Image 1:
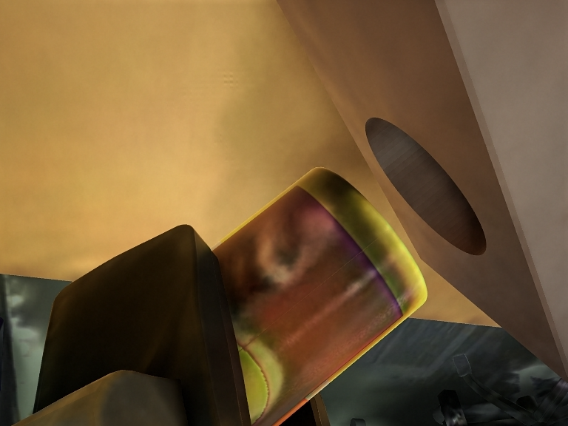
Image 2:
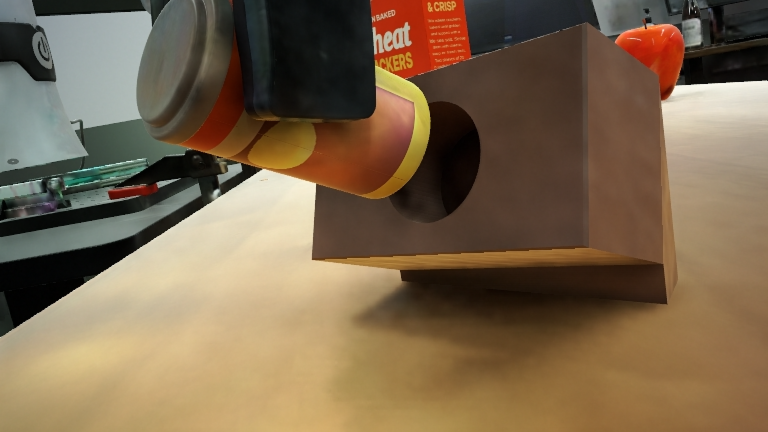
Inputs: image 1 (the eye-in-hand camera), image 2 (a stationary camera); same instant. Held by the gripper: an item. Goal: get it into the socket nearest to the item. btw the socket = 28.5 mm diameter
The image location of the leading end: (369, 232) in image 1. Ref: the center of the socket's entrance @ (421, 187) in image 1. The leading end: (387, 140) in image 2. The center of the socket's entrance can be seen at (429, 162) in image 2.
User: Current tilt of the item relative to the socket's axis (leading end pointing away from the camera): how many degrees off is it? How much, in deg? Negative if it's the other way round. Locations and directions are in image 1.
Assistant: 4.5
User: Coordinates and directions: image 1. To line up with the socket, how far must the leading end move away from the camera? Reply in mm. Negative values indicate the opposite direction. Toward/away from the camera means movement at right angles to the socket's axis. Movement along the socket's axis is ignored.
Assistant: 3
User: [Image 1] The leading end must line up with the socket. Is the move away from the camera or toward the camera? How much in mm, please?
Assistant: Away, 3 mm
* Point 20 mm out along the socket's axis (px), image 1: (326, 263)
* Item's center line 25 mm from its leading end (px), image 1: (243, 334)
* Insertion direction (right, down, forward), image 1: [0.78, -0.62, 0.03]
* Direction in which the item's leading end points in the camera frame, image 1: [0.78, -0.61, 0.11]
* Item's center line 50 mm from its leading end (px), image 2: (168, 59)
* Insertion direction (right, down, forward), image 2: [0.70, 0.14, 0.70]
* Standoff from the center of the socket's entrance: 12 mm
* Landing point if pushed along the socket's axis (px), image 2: (423, 151)
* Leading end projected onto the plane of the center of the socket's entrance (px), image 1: (427, 186)
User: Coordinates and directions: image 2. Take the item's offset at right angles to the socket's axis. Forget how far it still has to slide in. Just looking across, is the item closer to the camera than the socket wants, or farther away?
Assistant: farther away
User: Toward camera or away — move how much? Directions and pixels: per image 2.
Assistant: 3 mm toward the camera.
